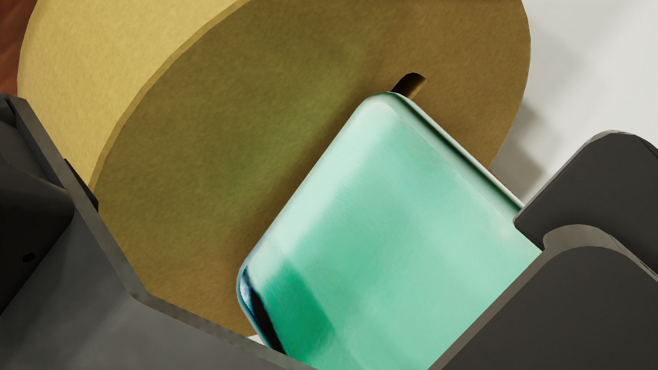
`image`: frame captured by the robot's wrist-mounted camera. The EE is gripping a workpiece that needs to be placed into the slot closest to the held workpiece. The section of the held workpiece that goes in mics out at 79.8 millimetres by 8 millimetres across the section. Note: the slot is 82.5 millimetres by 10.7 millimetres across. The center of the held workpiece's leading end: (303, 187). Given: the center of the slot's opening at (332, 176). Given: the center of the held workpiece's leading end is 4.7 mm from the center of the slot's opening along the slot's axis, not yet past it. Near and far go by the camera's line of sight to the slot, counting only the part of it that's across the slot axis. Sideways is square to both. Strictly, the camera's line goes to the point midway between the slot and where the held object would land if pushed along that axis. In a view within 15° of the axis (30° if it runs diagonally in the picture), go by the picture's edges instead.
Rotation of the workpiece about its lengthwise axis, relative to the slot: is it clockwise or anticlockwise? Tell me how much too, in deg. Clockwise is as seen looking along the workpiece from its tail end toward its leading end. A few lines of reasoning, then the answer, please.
Across its leading end, its midline runs from (240, 272) to (372, 94)
Matched to the slot, that would run from (238, 271) to (374, 95)
So it's rolled about 2° anticlockwise
So: 2° anticlockwise
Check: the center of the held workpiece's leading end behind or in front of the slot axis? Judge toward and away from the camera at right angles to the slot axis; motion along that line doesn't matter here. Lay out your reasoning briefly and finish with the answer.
Leading end at (303, 187), slot at (332, 176)
Gap along the axis ≈ 4.7 mm
Pushed straight in, it lands at (295, 176)
Its miss has a component of 22.1 px toward the viewer
Scale that way ≈ 1.91 px/mm
Offset = 22.1 / 1.91 = 11.6 mm
So: in front
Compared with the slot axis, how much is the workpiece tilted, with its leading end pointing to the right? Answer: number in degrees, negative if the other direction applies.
-2
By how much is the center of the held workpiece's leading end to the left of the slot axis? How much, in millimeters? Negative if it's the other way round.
8.8
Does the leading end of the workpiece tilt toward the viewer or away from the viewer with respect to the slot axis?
away
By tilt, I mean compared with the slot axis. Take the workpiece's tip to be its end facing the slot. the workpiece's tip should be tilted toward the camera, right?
yes
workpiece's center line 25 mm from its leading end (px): (349, 243)
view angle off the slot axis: 55°
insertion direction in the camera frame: [-0.50, -0.65, 0.56]
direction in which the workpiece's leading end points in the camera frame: [-0.52, -0.61, 0.59]
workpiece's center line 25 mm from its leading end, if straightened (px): (347, 246)
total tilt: 3°
